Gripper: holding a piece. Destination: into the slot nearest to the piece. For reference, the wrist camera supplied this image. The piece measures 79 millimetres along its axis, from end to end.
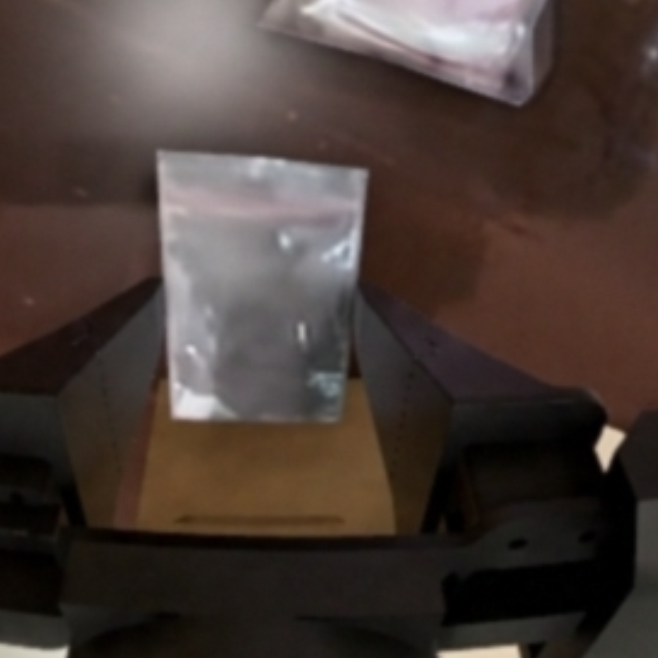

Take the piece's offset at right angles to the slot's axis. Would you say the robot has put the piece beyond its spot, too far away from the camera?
Yes
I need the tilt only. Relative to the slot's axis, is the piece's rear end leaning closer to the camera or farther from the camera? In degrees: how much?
farther, 8 deg
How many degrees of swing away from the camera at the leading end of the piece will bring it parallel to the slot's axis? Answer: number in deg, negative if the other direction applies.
8
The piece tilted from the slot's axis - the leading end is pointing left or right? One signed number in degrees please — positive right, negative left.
-1
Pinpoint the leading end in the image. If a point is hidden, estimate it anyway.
(256, 421)
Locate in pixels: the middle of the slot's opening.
(259, 521)
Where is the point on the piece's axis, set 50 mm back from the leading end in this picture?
(256, 263)
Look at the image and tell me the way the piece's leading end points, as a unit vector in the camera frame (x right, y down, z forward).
[-0.01, 0.92, 0.40]
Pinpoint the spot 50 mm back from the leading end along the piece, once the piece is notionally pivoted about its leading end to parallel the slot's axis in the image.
(252, 279)
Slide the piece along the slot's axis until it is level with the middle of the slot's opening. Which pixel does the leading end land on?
(258, 477)
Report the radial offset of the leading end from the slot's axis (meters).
0.0163 m
